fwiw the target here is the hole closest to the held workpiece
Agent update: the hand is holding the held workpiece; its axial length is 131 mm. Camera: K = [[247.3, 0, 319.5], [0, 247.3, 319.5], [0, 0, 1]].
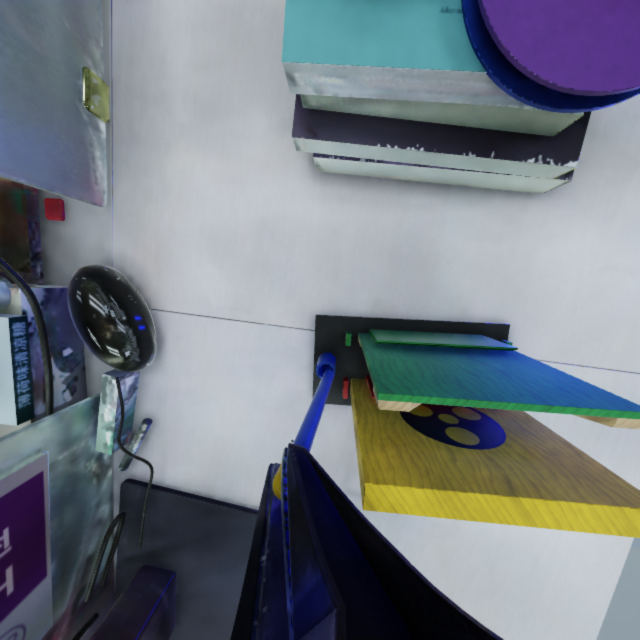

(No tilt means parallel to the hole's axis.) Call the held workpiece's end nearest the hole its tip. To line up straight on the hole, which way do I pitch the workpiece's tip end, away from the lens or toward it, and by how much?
Away from the lens, 2°

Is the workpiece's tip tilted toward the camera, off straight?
Yes.

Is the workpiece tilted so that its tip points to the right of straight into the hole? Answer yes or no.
yes

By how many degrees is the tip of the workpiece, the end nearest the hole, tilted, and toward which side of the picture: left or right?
6° to the right

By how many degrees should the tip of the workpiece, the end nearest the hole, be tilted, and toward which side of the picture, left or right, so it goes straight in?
6° to the left

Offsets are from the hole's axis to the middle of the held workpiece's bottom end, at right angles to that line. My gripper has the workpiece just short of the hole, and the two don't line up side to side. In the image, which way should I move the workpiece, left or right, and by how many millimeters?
Left, 3.8 mm
